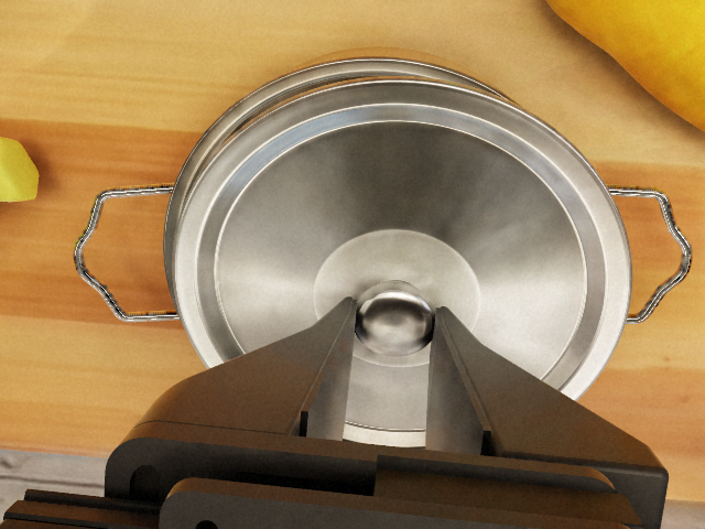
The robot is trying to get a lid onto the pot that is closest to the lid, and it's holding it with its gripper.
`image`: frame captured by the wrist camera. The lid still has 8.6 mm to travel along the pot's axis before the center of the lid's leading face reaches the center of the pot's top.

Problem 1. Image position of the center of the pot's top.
(375, 272)

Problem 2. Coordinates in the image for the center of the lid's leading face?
(397, 291)

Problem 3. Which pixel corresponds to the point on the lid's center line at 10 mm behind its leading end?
(395, 317)

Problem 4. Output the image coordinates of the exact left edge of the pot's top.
(161, 259)

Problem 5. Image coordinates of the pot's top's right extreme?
(593, 284)

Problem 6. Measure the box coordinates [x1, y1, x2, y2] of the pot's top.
[162, 56, 594, 442]

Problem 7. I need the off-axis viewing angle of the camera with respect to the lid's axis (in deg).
34°

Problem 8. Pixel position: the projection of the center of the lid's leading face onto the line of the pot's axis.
(373, 290)

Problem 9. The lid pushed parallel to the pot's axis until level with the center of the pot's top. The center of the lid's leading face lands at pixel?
(397, 273)

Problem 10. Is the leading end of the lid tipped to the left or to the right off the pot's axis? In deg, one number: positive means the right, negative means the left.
1

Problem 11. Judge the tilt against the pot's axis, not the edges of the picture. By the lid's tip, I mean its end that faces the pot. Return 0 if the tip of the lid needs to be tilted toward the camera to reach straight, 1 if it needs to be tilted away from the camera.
1

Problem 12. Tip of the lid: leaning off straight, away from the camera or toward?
Toward
